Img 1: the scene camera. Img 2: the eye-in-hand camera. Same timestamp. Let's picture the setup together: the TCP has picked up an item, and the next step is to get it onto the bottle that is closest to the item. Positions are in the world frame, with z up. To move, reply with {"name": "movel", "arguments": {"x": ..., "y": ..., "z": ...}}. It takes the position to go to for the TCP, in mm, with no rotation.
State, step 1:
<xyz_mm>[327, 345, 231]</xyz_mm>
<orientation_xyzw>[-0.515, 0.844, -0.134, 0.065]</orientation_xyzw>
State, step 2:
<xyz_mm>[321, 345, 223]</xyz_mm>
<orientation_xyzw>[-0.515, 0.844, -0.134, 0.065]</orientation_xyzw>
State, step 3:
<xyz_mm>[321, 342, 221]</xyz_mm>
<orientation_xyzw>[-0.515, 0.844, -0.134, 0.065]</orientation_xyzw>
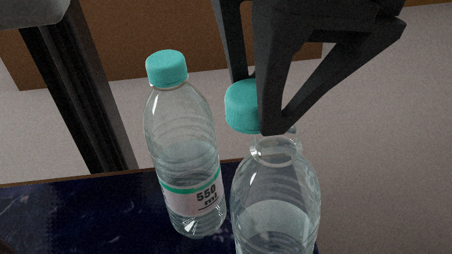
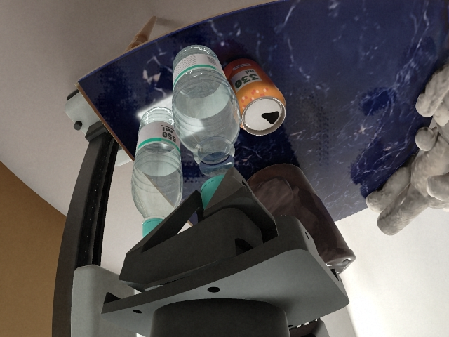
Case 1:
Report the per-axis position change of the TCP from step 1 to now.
[-6, -3, -10]
